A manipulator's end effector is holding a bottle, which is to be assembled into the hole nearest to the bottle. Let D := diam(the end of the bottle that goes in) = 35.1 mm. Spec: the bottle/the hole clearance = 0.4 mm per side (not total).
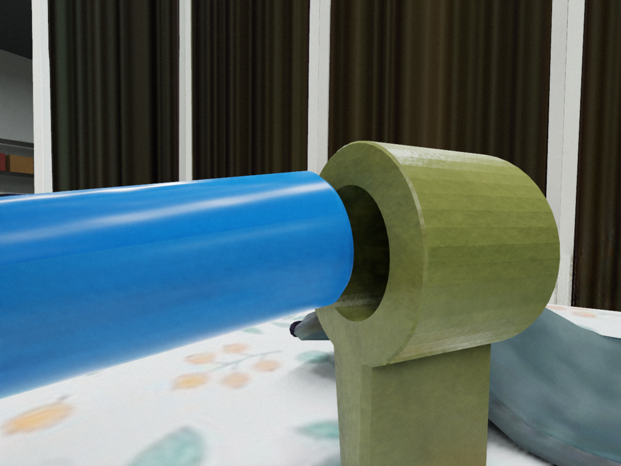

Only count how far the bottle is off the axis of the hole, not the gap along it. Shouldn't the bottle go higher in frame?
No

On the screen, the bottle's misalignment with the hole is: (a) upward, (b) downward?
(a) upward

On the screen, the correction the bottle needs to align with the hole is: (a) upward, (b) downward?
(b) downward

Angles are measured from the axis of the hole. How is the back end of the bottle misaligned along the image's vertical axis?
Tilted down

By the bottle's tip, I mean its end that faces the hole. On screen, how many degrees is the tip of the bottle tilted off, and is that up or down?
8°, up

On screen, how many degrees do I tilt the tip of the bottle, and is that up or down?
8°, down

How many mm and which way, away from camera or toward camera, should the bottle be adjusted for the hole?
2.3 mm toward the camera.
